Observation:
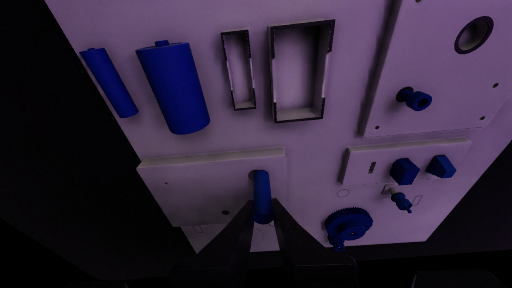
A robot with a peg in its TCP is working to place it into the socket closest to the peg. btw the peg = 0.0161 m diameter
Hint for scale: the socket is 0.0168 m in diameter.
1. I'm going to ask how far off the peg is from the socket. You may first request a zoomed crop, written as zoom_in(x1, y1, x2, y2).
zoom_in(190, 140, 290, 240)
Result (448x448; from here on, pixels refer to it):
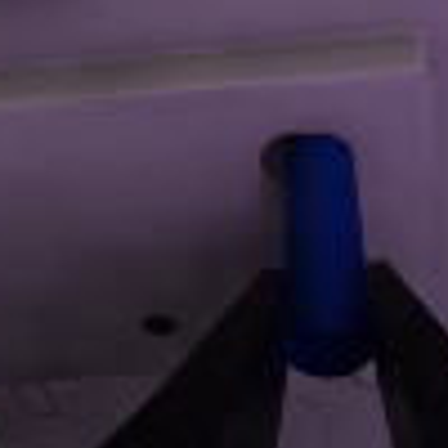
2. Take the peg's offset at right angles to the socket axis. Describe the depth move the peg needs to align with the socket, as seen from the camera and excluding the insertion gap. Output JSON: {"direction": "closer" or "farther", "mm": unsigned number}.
{"direction": "farther", "mm": 2.2}
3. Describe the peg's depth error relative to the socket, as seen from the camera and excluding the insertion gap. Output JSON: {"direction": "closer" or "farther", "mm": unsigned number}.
{"direction": "closer", "mm": 2.2}
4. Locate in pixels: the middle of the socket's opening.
(296,160)
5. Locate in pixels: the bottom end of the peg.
(319,158)
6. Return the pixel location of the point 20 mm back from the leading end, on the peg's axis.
(322,226)
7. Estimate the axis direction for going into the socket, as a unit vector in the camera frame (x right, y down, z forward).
[-0.01, -0.56, 0.83]
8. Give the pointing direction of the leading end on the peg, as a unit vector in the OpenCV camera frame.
[-0.02, -0.57, 0.82]
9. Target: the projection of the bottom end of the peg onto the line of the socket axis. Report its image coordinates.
(296,165)
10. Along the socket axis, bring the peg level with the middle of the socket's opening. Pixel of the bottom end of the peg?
(318,152)
